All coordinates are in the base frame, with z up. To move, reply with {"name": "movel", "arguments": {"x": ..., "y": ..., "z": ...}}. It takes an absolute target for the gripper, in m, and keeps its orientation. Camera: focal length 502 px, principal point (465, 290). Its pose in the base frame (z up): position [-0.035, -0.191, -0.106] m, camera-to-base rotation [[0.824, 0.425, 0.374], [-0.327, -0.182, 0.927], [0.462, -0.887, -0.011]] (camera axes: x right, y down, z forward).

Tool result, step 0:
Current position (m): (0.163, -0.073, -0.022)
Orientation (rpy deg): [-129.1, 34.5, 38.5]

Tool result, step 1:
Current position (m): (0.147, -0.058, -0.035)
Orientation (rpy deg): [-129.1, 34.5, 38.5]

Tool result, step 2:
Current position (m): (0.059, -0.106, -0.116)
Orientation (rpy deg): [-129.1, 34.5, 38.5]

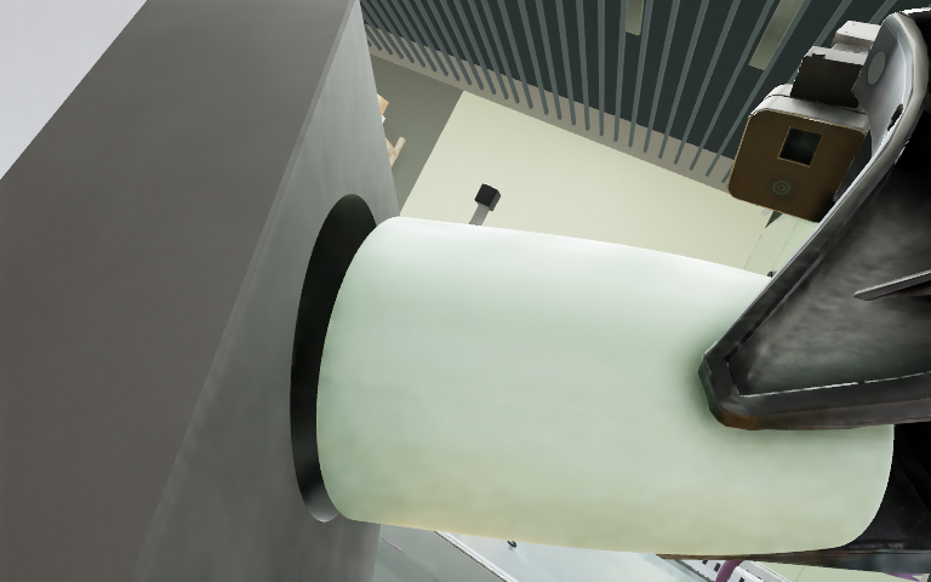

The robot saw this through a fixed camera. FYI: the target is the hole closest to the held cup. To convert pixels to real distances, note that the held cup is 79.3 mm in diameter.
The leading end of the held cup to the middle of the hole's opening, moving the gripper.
{"name": "movel", "arguments": {"x": 0.048, "y": -0.106, "z": -0.117}}
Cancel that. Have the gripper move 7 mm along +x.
{"name": "movel", "arguments": {"x": 0.066, "y": -0.106, "z": -0.116}}
